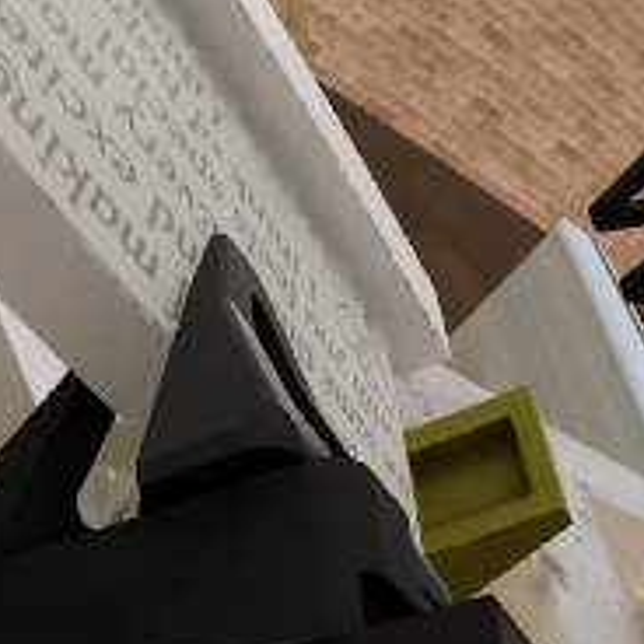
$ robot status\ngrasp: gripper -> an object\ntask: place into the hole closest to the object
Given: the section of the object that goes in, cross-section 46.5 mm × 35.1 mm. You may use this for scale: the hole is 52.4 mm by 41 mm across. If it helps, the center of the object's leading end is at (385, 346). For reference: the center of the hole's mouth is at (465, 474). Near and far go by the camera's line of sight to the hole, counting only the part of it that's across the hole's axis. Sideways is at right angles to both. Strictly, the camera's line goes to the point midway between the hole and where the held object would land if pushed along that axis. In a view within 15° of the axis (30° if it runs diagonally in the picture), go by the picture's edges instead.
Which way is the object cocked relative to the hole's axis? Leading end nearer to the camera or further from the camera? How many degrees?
nearer, 3°
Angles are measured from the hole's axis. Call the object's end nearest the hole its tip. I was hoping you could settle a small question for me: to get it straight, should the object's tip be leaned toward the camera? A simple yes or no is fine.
No
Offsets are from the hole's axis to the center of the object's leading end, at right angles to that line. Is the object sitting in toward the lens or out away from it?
out
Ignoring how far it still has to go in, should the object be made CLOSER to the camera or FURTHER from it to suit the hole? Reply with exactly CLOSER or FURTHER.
CLOSER
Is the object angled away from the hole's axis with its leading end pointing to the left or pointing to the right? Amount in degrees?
left, 2°
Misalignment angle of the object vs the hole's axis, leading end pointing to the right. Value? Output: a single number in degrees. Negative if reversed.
-2
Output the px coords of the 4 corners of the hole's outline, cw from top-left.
(402, 455), (510, 414), (533, 494), (417, 535)
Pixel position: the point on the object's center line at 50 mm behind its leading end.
(326, 255)
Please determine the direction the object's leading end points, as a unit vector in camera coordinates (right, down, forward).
[0.48, 0.62, 0.62]
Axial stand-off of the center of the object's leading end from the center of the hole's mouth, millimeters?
Can't tell exactly from this far: about 61 to 101 mm. A closer look would help.
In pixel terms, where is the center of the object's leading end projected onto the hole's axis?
(389, 371)
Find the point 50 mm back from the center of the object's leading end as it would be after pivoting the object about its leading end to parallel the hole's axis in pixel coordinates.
(324, 263)
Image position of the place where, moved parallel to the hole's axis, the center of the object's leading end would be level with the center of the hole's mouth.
(460, 452)
